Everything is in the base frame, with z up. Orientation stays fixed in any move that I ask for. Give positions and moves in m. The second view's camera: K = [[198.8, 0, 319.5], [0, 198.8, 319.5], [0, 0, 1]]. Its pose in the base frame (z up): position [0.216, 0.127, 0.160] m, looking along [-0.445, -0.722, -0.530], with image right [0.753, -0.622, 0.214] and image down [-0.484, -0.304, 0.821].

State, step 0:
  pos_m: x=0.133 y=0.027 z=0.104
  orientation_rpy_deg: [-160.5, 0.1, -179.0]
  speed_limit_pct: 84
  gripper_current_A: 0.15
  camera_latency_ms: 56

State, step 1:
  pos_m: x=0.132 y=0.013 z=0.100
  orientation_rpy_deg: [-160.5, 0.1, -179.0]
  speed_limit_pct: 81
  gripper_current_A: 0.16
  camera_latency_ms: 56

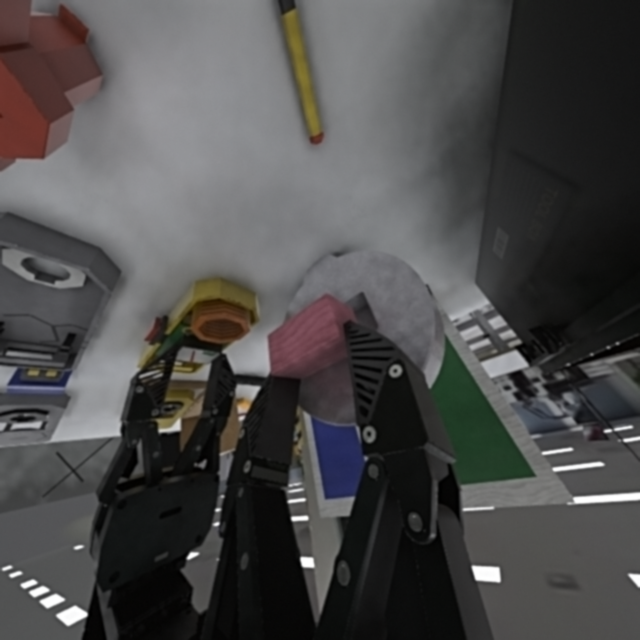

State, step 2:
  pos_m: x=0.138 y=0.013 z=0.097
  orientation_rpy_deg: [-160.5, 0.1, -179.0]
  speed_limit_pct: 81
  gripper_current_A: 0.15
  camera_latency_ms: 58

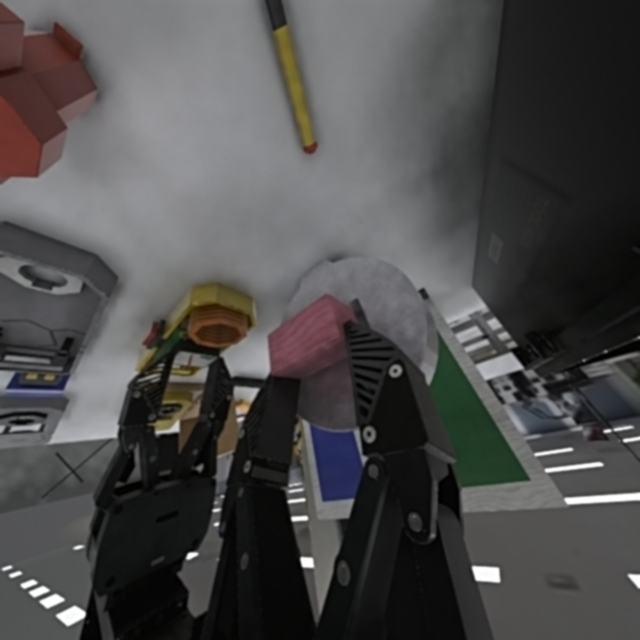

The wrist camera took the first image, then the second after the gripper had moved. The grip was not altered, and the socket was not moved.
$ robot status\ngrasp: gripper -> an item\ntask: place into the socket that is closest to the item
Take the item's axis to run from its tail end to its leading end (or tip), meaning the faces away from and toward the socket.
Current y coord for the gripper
0.013

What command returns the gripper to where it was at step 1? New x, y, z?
x=0.132 y=0.013 z=0.100

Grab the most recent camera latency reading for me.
58 ms

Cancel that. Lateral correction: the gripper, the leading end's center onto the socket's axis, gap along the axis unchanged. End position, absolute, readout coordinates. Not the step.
x=0.143 y=0.013 z=0.088
